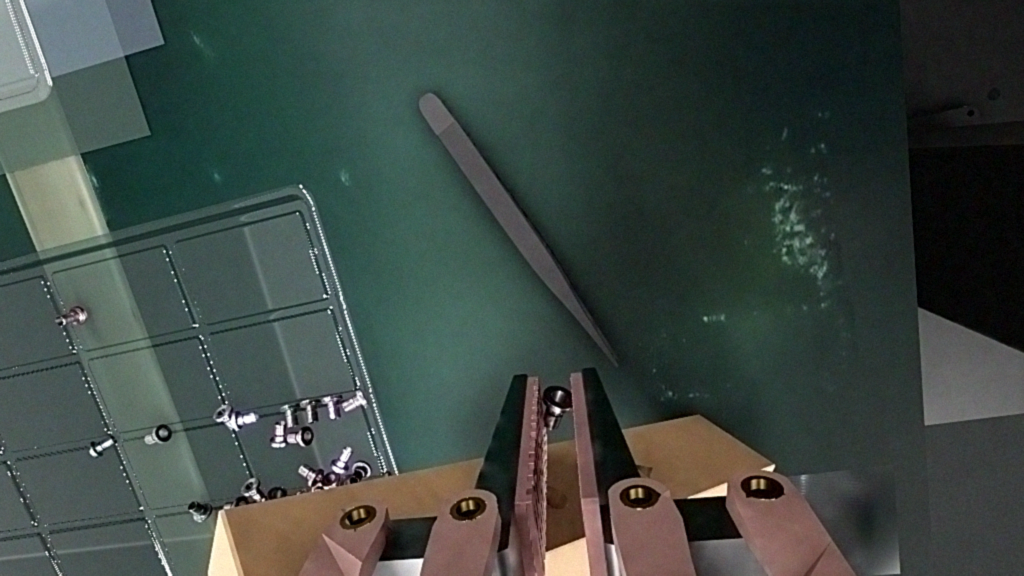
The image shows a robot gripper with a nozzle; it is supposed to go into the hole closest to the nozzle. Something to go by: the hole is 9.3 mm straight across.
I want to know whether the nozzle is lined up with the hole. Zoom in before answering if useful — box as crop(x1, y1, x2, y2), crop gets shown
crop(440, 360, 640, 560)
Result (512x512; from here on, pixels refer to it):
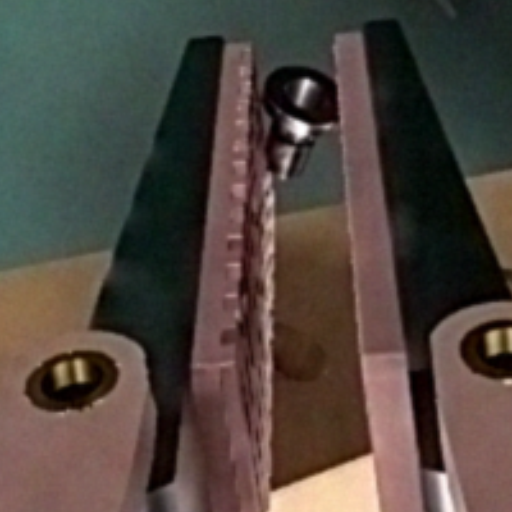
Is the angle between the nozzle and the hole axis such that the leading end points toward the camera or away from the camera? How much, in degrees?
15 degrees away
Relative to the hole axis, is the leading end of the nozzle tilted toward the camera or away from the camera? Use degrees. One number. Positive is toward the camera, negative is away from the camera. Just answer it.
-15
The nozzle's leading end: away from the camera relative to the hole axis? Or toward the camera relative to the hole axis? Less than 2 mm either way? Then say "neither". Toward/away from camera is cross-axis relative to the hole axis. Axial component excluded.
away
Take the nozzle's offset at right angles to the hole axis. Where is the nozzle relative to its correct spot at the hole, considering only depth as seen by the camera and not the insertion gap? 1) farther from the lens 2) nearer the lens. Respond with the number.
1
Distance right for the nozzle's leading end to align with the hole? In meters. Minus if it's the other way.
+0.008
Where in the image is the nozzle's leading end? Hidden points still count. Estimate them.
[281, 162]
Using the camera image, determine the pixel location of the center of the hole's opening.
[287, 351]
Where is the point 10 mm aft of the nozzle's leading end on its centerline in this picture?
[306, 96]
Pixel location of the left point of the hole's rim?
[247, 333]
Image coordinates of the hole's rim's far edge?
[295, 327]
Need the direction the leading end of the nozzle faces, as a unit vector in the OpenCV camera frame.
[-0.22, 0.84, 0.50]
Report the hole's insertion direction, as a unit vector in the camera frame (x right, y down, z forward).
[-0.29, 0.92, 0.26]
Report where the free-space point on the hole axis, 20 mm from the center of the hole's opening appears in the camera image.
[346, 196]
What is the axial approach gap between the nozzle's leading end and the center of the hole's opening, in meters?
0.018
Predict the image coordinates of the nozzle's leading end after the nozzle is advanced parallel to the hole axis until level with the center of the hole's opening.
[232, 299]
